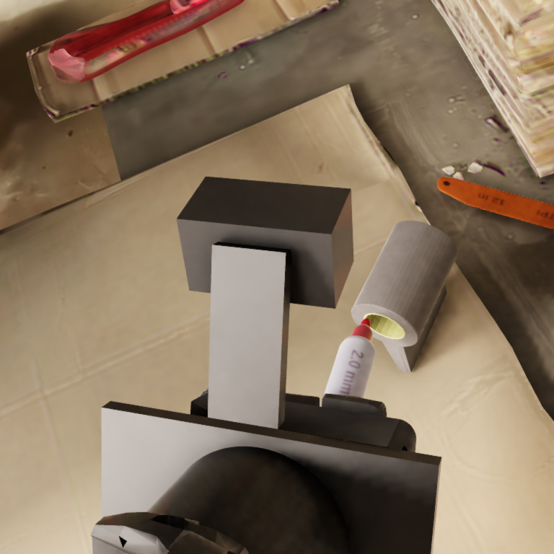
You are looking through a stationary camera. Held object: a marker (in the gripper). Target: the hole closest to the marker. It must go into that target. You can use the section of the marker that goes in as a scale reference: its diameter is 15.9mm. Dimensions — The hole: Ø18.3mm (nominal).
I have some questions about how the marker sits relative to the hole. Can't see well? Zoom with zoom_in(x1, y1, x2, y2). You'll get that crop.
zoom_in(270, 280, 440, 450)
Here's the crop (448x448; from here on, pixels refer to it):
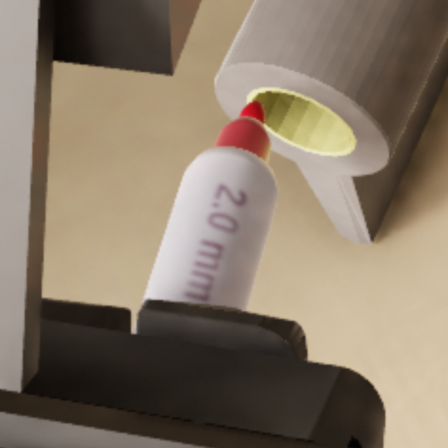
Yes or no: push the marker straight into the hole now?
No. Swing the marker's tail end 7° left and 18° to the far side, pivoting on its leading end. Move the marker 8.2 mm right and 5.9 mm to the far side. Then guide it straight in.
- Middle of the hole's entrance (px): (300, 122)
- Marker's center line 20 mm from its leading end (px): (230, 188)
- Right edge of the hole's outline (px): (349, 145)
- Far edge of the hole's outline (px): (290, 141)
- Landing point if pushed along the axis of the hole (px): (264, 88)
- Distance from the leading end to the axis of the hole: 10.1 mm
